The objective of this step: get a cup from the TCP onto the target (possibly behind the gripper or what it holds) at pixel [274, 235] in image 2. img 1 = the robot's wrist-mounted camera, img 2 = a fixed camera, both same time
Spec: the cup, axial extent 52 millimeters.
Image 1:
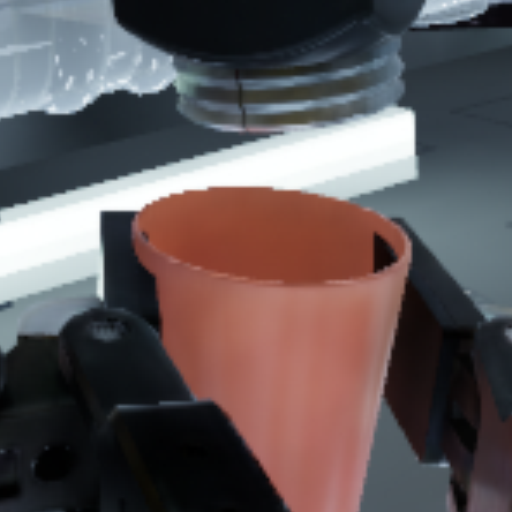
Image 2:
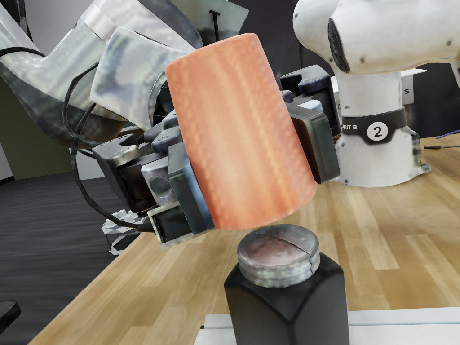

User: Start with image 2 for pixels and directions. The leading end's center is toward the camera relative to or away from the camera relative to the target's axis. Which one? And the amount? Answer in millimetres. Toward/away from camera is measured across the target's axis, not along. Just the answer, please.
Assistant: Toward, 4.8 mm

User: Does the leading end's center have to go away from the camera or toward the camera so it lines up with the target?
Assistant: Away

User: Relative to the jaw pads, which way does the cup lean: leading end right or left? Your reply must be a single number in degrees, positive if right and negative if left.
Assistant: -1

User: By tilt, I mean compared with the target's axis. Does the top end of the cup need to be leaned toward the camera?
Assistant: No

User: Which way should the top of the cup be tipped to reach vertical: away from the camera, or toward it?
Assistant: away

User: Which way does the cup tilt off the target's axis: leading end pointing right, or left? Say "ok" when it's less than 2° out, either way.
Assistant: Right

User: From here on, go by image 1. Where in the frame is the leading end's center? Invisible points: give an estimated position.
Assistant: (268, 226)

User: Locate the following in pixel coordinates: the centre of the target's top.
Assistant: (292, 119)

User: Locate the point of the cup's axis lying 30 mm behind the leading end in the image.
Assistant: (258, 407)

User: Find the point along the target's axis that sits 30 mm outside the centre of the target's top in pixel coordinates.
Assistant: (310, 315)

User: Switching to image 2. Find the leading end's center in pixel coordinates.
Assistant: (259, 199)

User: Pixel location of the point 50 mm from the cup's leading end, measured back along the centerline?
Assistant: (211, 57)

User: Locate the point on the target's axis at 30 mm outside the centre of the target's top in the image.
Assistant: (261, 159)

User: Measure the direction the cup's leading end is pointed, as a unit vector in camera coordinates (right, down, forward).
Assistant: [0.32, 0.91, 0.27]

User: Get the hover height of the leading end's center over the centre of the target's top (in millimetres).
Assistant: 16.9 mm

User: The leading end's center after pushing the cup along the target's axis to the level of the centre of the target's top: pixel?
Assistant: (267, 242)

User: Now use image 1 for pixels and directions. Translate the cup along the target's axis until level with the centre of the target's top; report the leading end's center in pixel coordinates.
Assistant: (257, 116)

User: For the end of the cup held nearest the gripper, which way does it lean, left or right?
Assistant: left

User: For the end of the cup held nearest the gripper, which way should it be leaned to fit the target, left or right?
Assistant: right
